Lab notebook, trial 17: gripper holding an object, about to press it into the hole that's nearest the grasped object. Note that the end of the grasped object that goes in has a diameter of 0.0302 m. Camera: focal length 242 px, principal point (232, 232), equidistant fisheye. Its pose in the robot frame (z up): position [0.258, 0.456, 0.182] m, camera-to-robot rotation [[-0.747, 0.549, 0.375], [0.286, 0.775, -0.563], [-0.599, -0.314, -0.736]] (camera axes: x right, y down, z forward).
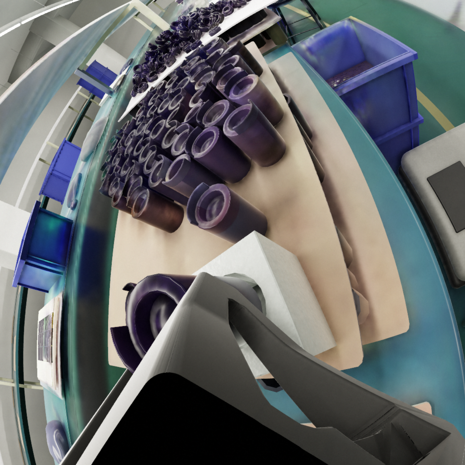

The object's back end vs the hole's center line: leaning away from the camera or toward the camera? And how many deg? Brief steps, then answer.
Leading end at (229, 311)
30 mm back along its center line: (185, 321)
If it were straight, that would be at (175, 305)
The difference has a component of 10.6 px toward the camera
At about 1.99 px/mm, that's 10.6 / 1.99 = 5.3 mm
Its back end leans asin(5.3 / 30) = 10° that way, so its leading end points away from the camera
So: toward, 10 deg
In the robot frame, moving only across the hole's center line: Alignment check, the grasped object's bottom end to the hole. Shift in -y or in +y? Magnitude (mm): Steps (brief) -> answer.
Move down in the image ≈ -0.2 mm, along [0.47, 0.88, 0.00]
Move away from the camera ≈ 1.9 mm, along [0.88, -0.47, 0.00]
y: -0.2 × 0.88 + 1.9 × -0.47 = -1.1 mm
So: -y, 1.1 mm
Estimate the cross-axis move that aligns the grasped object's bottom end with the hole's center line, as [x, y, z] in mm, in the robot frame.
[1.6, -1.1, 0.0]
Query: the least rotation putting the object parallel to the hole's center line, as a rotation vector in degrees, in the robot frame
[13, 5, 0]
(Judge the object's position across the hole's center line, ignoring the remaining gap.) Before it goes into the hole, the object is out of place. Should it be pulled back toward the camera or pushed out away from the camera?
Pushed out
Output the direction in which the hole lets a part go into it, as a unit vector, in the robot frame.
[0.00, 0.00, -1.00]
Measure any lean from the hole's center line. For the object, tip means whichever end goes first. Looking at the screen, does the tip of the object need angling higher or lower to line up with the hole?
Lower
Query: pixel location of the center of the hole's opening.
(231, 311)
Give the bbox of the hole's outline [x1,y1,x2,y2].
[202, 273, 266, 350]
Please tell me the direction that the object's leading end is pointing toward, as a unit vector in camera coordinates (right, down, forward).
[0.46, 0.17, 0.87]
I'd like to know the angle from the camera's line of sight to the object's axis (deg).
29 deg
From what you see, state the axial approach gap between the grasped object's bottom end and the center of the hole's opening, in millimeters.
3.8 mm
